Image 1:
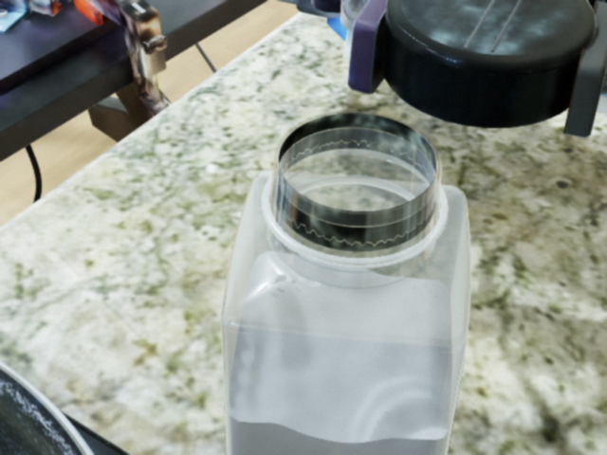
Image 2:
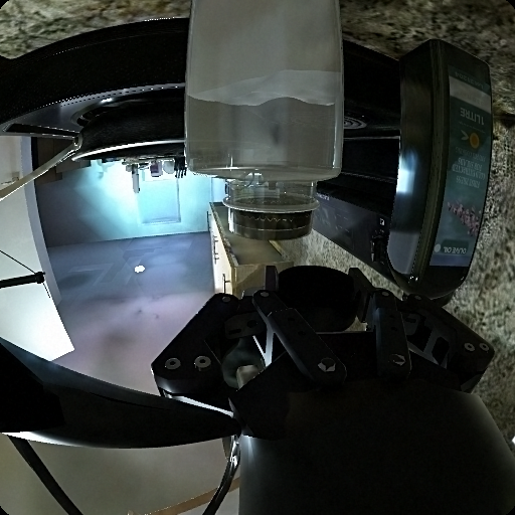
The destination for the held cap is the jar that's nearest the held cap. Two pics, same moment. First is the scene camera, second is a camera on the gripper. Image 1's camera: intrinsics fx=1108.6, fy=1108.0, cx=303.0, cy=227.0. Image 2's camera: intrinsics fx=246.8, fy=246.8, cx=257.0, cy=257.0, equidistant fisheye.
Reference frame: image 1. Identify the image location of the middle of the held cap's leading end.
[481, 70]

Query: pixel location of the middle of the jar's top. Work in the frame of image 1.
[357, 159]

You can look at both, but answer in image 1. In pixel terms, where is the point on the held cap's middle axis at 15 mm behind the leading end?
[488, 22]

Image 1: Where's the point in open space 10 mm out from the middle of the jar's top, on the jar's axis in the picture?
[359, 131]

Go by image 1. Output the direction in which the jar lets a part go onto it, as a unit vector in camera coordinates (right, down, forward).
[-0.02, 0.75, 0.67]

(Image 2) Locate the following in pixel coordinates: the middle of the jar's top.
[270, 227]

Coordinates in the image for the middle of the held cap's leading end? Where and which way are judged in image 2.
[318, 283]

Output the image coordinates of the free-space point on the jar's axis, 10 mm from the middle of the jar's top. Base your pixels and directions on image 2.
[270, 243]

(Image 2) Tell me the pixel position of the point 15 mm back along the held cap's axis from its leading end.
[315, 303]

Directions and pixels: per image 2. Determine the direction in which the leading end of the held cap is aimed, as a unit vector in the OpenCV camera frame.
[0.02, -0.92, -0.38]

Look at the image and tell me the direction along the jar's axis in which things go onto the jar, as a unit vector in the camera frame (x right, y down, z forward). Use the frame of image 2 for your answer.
[0.01, -0.92, -0.39]

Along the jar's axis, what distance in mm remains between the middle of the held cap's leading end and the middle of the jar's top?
31 mm

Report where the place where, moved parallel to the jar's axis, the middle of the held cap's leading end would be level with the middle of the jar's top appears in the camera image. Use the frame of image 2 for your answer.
[324, 234]

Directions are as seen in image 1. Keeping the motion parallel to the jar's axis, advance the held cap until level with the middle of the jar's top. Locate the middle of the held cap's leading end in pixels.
[468, 159]

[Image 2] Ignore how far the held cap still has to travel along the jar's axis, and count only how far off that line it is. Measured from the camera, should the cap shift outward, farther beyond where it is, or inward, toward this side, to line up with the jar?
Outward

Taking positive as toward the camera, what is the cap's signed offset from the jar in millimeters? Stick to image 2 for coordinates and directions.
+7 mm

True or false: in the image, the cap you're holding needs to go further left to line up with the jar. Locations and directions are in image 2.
True

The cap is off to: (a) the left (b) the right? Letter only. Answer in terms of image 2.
b

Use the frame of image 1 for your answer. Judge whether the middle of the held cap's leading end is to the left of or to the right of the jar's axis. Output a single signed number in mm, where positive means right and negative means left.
32

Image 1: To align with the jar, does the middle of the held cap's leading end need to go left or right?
Left
